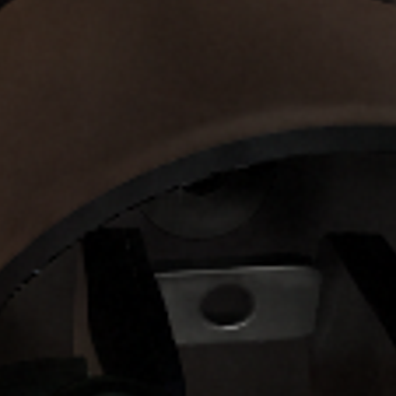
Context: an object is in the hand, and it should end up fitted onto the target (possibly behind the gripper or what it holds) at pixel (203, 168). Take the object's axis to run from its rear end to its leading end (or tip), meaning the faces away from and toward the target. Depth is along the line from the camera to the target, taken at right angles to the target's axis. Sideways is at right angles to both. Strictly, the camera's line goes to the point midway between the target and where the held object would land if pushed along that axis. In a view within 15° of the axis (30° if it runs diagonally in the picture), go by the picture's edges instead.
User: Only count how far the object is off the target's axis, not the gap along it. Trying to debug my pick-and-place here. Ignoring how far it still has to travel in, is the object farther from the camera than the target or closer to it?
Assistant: Farther
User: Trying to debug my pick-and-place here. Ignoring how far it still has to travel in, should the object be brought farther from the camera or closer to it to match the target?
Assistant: Closer
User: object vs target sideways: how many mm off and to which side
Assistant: 3.6 mm, left
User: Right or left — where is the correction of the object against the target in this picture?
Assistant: Right
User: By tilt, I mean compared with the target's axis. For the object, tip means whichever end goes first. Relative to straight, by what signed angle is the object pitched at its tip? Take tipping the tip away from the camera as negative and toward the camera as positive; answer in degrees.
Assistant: +5.4°
